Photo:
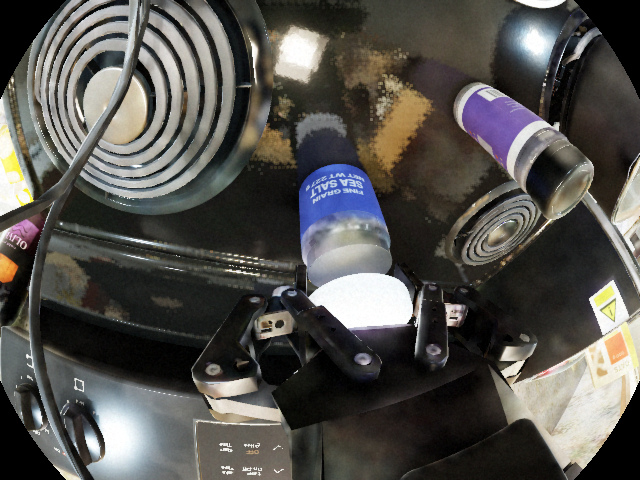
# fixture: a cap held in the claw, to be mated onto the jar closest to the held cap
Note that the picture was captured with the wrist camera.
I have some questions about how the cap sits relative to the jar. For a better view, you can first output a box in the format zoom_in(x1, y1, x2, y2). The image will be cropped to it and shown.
zoom_in(260, 210, 420, 370)
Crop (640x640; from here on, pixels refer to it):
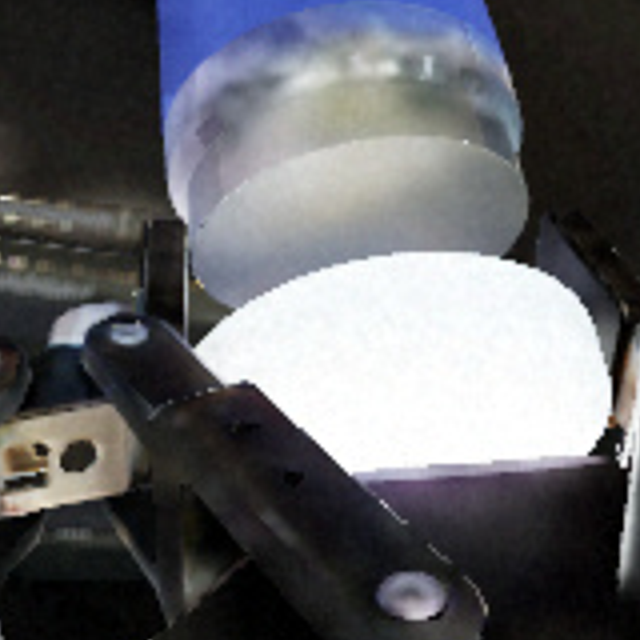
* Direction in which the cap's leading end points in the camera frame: [-0.05, -0.64, 0.77]
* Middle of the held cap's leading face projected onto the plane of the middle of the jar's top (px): (360, 247)
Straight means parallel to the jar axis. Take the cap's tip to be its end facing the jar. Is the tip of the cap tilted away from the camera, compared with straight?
Yes
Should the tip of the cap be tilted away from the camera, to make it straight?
No
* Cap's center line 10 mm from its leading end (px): (398, 448)
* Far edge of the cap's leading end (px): (406, 487)
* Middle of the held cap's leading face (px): (389, 393)
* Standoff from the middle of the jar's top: 27.0 mm
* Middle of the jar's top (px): (363, 245)
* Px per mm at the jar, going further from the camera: 3.0
